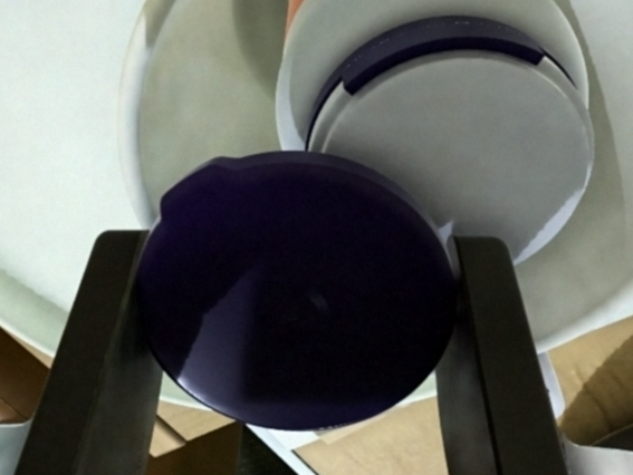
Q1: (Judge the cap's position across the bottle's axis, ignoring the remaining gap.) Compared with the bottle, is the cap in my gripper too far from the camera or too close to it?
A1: It's too far from the camera.
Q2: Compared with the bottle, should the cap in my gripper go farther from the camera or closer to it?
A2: It should go closer to the camera.
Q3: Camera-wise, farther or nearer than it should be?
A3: Farther
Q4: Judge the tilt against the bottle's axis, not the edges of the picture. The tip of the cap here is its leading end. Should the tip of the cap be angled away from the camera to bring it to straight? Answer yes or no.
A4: no
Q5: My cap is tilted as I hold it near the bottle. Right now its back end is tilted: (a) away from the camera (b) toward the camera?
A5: b
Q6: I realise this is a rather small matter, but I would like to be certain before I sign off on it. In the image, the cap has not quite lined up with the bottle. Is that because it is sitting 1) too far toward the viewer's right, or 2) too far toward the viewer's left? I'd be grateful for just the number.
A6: 2
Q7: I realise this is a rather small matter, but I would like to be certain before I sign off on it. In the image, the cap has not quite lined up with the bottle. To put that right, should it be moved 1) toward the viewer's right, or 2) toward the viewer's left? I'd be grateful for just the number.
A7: 1
